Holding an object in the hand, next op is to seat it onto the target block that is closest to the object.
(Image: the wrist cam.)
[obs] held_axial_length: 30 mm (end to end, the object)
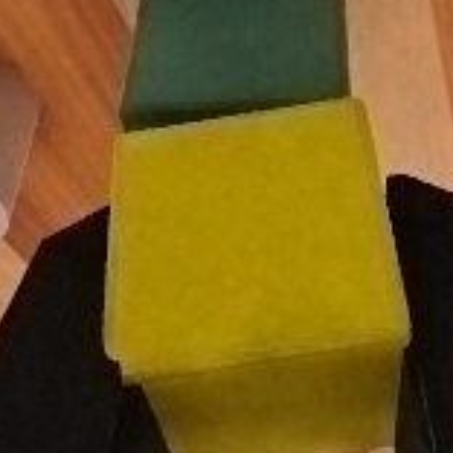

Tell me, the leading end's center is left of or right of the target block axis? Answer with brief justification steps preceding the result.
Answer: Leading end at (260, 185), target block at (245, 185)
Gap along the axis ≈ 3.2 mm
Pushed straight on, it lands at (260, 165)
Its miss has a component of 14.6 px right
Scale that way ≈ 7.79 px/mm
Offset = 14.6 / 7.79 = 1.9 mm
Answer: right

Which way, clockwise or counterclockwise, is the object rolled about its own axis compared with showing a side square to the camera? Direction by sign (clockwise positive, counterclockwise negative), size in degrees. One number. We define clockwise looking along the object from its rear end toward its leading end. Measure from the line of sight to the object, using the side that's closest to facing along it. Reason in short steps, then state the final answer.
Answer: Across its leading end, its midline runs from (146, 203) to (373, 166)
Square to the camera, that would run from (143, 195) to (373, 175)
So it's rolled about 7° counterclockwise
Answer: -7

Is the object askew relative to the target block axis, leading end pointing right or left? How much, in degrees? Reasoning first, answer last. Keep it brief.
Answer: Leading end at (260, 185)
30 mm back along its center line: (278, 413)
If it were straight, that would be at (251, 415)
The difference has a component of 27.2 px right
At about 9.84 px/mm, that's 27.2 / 9.84 = 2.8 mm
Its rear end leans asin(2.8 / 30) = 5° that way, so its leading end points left
Answer: left, 5°

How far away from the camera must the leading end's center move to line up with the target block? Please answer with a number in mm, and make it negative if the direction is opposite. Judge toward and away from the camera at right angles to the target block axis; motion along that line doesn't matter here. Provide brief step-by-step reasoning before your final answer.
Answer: Leading end at (260, 185), target block at (245, 185)
Gap along the axis ≈ 3.2 mm
Pushed straight on, it lands at (260, 165)
Its miss has a component of 21.0 px toward the camera
Scale that way ≈ 4.87 px/mm
Offset = 21.0 / 4.87 = 4.3 mm
Answer: 4.3

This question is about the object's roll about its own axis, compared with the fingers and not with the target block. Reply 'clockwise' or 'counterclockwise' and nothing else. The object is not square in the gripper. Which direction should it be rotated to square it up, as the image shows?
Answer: clockwise

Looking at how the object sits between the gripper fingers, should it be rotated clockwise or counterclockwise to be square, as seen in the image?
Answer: Clockwise

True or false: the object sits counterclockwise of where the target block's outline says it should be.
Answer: True.

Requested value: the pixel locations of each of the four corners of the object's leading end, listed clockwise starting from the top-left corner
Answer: (110, 130), (364, 89), (380, 229), (175, 263)

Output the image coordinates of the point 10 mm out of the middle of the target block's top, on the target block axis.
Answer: (242, 249)

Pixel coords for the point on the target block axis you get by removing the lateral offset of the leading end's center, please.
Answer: (244, 205)

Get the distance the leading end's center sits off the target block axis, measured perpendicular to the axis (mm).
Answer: 4.7 mm
